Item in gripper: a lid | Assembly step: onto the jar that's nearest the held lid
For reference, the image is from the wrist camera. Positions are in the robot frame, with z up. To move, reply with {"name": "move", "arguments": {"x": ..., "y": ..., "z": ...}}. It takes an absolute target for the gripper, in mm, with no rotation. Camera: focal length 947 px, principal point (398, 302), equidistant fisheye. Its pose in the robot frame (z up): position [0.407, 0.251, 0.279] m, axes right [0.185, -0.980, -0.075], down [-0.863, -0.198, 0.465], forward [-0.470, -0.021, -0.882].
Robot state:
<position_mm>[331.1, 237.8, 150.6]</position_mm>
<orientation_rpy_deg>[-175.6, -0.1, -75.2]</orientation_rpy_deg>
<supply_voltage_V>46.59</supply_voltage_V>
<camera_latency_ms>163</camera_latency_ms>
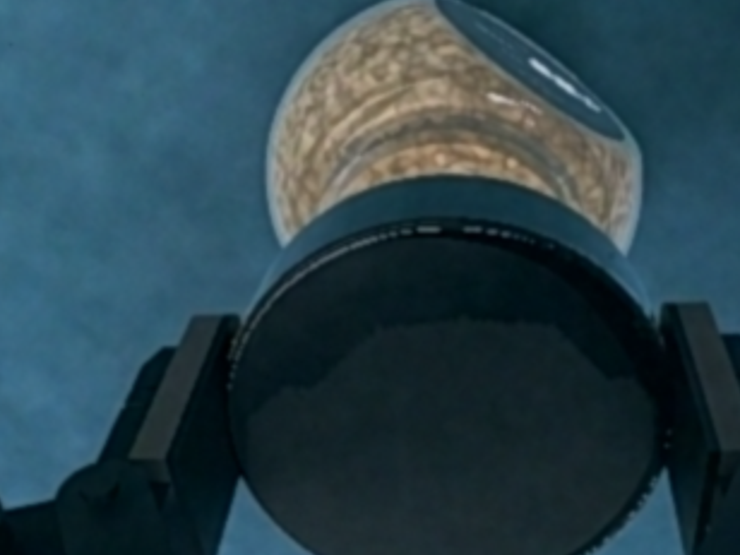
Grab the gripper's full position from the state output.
[331.1, 237.8, 150.6]
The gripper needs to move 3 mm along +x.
{"name": "move", "arguments": {"x": 334.1, "y": 237.8, "z": 150.6}}
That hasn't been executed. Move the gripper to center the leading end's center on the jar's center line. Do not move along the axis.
{"name": "move", "arguments": {"x": 323.8, "y": 238.3, "z": 150.6}}
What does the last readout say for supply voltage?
46.59 V
